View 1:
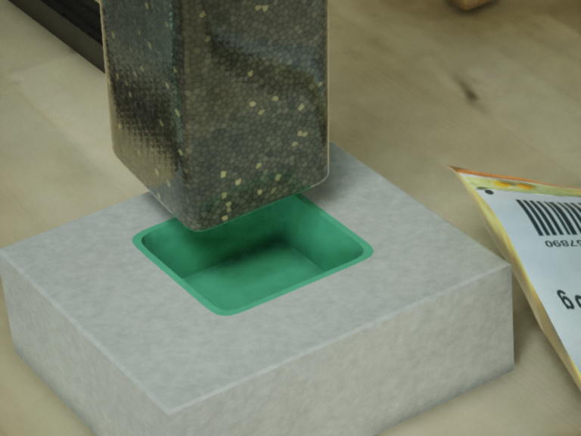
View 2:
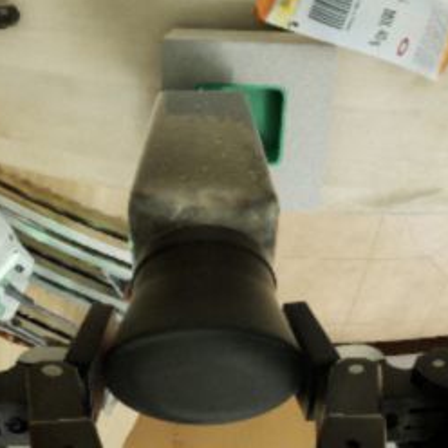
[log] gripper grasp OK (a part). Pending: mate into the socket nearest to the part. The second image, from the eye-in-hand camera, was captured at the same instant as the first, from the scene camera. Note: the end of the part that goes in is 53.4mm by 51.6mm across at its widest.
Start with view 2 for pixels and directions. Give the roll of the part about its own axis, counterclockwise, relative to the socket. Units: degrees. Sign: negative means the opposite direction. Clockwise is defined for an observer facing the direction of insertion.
0
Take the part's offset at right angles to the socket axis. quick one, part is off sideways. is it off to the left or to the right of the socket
to the left
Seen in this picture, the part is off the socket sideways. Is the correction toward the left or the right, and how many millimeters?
Toward the right, 21.8 mm
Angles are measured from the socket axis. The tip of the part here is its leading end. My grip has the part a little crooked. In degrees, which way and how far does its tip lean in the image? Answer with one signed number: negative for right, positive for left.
8°
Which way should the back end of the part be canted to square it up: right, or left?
It should be canted left.
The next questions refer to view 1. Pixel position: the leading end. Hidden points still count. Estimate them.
(219,166)
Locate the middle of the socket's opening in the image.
(251,245)
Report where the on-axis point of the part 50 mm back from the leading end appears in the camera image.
(213,32)
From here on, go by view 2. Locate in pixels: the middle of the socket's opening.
(239,126)
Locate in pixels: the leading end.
(202,129)
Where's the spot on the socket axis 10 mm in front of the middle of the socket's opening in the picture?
(238,132)
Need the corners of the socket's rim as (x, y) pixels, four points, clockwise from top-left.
(197,85), (284,89), (278,164), (196,159)
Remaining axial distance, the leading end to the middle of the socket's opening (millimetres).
16.8 mm
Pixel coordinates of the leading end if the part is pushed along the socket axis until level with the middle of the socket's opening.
(205,119)
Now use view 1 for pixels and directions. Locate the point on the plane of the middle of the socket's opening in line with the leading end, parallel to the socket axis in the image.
(225,212)
